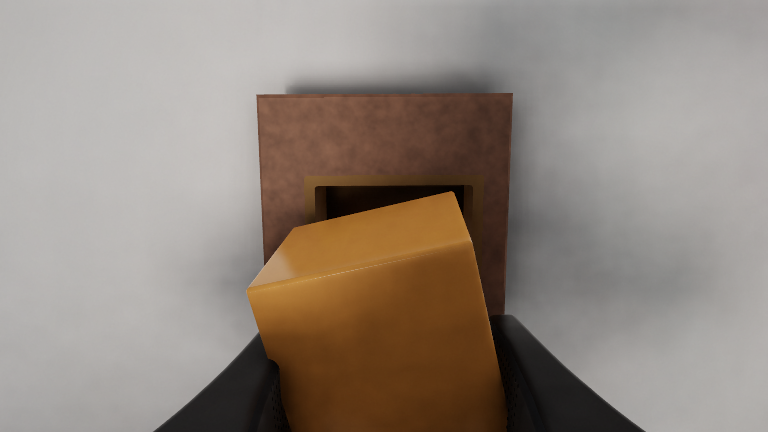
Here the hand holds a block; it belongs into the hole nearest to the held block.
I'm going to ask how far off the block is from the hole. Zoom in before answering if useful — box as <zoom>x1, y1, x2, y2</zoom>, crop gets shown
<zoom>270, 100, 550, 380</zoom>
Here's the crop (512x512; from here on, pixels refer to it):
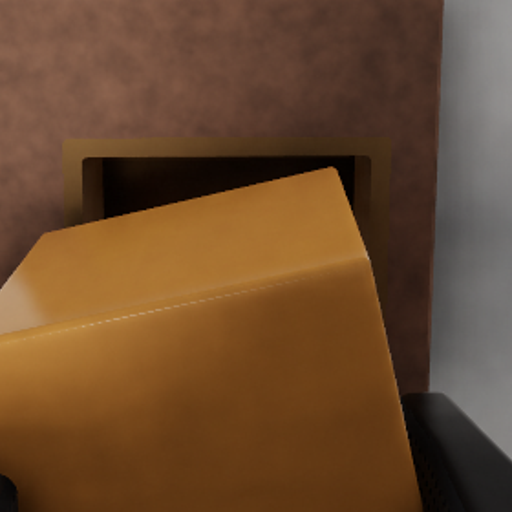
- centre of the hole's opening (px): (225, 296)
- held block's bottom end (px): (220, 338)
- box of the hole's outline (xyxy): [81, 155, 371, 431]
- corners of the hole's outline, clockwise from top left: (81, 155), (371, 155), (364, 431), (88, 428)
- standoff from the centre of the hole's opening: 9 mm
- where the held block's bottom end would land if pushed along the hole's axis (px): (222, 318)
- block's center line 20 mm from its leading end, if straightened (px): (216, 391)
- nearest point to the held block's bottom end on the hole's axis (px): (224, 314)
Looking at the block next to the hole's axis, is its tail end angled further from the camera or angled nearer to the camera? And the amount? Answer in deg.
4 degrees further
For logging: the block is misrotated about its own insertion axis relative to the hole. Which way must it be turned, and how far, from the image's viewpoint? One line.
clockwise 13 degrees
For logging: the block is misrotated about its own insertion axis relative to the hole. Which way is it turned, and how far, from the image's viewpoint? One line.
counterclockwise 13 degrees
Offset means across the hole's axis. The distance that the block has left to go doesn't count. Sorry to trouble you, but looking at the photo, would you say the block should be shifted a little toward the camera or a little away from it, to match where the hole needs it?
toward
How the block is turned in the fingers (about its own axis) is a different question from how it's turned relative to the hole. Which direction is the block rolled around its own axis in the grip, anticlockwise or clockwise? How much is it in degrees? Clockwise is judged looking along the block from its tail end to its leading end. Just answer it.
14 degrees anticlockwise
